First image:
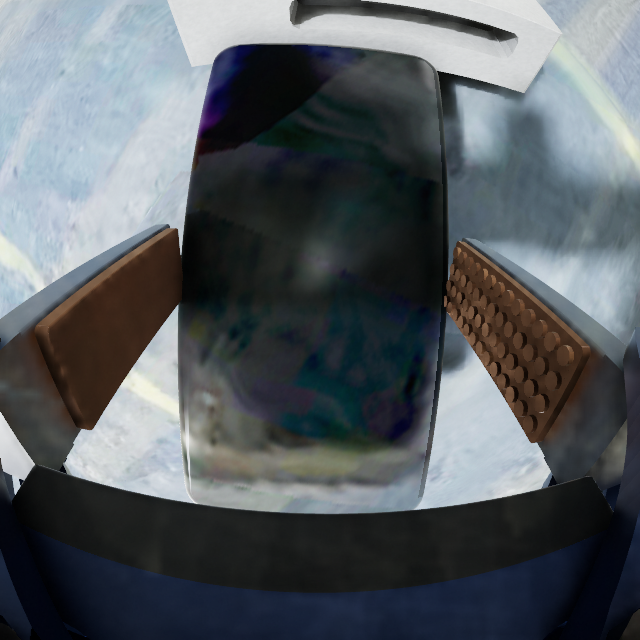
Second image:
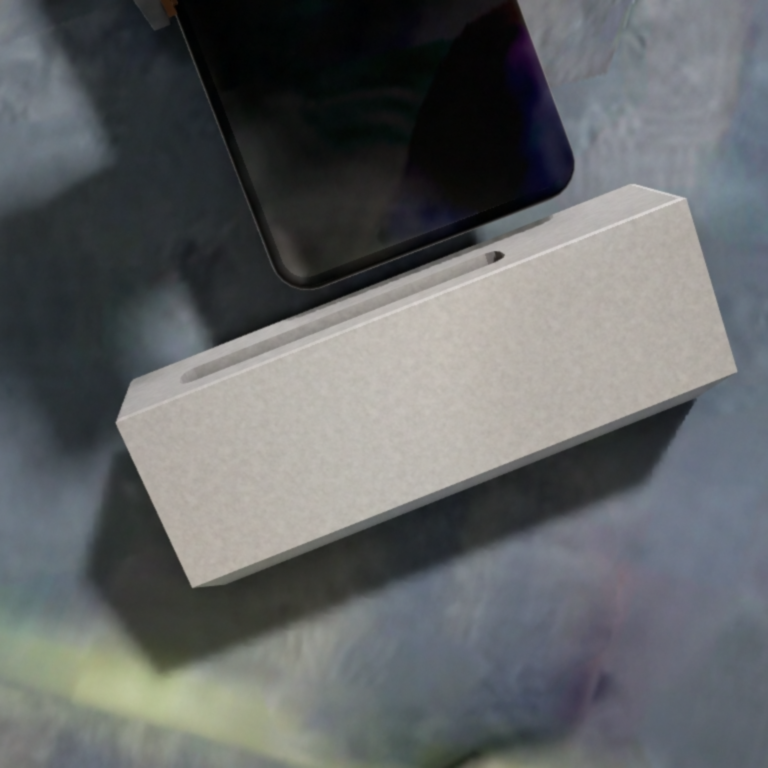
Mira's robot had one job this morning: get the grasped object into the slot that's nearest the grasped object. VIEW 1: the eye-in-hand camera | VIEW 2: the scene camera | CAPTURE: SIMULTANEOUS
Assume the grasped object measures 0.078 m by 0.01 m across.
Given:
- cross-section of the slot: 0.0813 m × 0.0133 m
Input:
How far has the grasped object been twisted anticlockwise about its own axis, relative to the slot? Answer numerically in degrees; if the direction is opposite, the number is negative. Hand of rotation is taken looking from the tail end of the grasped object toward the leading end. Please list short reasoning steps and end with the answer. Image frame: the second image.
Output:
Across its leading end, its midline runs from (301, 294) to (568, 193)
Matched to the slot, that would run from (301, 294) to (567, 193)
So it's rolled about 2° clockwise
Answer: -2
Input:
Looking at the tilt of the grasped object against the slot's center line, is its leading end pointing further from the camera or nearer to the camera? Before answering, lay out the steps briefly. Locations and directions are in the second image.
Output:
If it were straight, the grasped object would be seen about 79° from end-on
It's seen about 92° from end-on
Its tail end leans 92 - 79 = 13° further from the camera, so its leading end points nearer to the camera
Answer: Nearer
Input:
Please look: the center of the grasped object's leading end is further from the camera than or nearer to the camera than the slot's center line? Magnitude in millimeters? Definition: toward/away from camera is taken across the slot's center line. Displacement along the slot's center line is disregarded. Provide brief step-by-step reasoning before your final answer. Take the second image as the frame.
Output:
The second image: leading end at (434, 244), slot at (341, 316)
The first image: leading end at (327, 49), slot at (410, 22)
Let g be the gap along the axis, d the offset away from the second image's camera, and s the offset to the right in the second image
s ≈ 26.9 mm
In the second image it looks 8.0 mm out along the axis: 0.98 g + 0.21 d - 0.01 s = 8.0
In the first image it looks 3.0 mm out along the axis: 0.49 g + 0.77 d - 0.4 s = 3.0
Solving: g = 5.3 mm, d = 14.5 mm
Answer: 14.5 mm further
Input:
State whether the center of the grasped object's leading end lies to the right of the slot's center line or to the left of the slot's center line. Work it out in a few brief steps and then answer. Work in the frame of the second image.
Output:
Leading end at (434, 244), slot at (341, 316)
Gap along the axis ≈ 5.4 mm
Pushed straight in, it lands at (442, 264)
Its miss has a component of 112.2 px to the right
Scale that way ≈ 4.17 px/mm
Offset = 112.2 / 4.17 = 26.9 mm
Answer: Right
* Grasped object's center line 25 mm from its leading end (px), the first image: (324, 102)
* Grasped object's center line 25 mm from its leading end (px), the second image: (398, 147)
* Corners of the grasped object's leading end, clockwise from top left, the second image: (300, 294), (571, 191), (565, 194), (302, 295)
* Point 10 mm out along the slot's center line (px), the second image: (326, 276)
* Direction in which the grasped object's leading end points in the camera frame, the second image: [0.35, 0.93, 0.06]
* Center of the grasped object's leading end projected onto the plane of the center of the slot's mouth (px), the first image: (327, 42)
